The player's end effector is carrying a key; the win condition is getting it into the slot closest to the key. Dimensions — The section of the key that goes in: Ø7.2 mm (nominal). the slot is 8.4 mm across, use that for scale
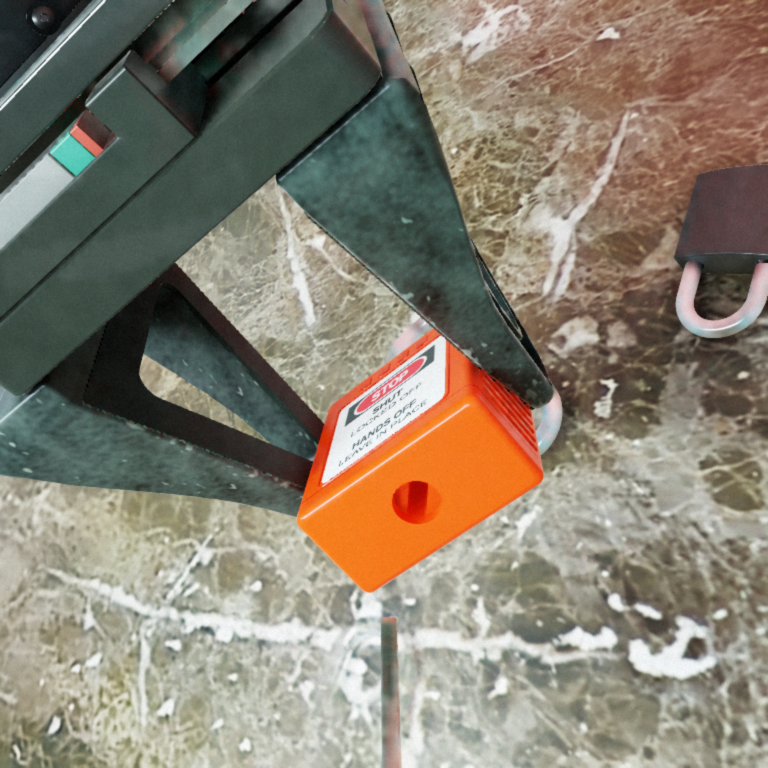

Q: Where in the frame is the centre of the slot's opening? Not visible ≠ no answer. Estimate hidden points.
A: (416, 502)
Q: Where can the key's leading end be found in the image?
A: (388, 624)
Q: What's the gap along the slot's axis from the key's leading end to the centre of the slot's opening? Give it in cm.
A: 2.83 cm
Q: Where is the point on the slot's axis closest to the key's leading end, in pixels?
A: (409, 611)
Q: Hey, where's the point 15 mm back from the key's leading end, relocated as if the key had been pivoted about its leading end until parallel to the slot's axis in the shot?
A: (381, 704)
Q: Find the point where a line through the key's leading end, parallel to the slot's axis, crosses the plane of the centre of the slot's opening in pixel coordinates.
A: (399, 513)
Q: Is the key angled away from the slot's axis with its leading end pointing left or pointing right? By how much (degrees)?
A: 4° left
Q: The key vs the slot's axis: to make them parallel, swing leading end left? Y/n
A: No
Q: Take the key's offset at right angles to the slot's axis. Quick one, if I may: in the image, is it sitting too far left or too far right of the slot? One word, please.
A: left
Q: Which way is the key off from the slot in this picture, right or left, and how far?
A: Left, 2.8 mm
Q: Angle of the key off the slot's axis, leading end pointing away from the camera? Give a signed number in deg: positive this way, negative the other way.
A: -1
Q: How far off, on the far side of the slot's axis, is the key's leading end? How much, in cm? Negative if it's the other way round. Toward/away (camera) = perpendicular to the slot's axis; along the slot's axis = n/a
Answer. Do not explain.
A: +0.25
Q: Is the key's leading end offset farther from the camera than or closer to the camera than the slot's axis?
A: Farther
